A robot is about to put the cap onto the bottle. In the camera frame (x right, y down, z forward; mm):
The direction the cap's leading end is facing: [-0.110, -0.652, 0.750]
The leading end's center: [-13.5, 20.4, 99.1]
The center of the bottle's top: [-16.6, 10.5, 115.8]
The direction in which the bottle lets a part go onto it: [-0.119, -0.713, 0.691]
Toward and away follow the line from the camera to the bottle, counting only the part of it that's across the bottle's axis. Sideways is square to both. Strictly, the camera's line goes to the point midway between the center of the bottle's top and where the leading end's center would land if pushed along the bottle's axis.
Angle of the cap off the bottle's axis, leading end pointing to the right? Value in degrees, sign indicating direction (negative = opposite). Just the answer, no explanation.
0.9
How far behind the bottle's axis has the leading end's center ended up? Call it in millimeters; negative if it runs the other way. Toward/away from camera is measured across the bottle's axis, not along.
-5
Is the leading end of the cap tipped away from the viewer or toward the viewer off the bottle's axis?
away
